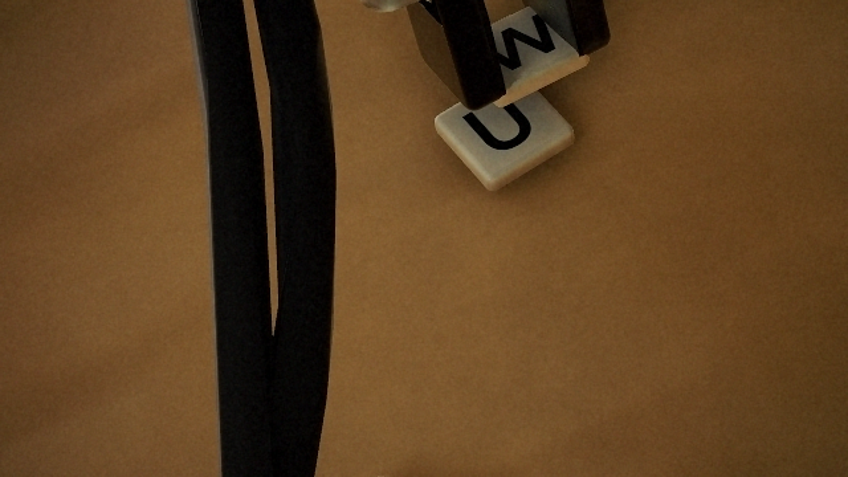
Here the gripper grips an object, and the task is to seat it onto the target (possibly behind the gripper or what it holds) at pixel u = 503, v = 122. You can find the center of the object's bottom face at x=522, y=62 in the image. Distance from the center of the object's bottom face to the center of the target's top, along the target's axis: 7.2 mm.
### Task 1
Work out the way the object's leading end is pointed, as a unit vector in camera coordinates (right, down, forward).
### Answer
[0.24, 0.72, 0.65]

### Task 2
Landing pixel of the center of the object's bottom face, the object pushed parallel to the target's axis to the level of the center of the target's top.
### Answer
x=526, y=88

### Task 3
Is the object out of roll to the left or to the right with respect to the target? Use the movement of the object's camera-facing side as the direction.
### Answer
Left

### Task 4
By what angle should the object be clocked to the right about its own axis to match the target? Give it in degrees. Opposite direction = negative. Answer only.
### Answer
5.7

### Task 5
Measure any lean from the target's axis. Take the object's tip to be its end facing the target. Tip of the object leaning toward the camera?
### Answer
Yes

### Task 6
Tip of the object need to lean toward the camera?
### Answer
No

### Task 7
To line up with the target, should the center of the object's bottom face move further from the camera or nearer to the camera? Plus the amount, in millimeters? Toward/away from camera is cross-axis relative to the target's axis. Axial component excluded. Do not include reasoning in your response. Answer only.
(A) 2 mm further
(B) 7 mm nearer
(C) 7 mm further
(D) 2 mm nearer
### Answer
B
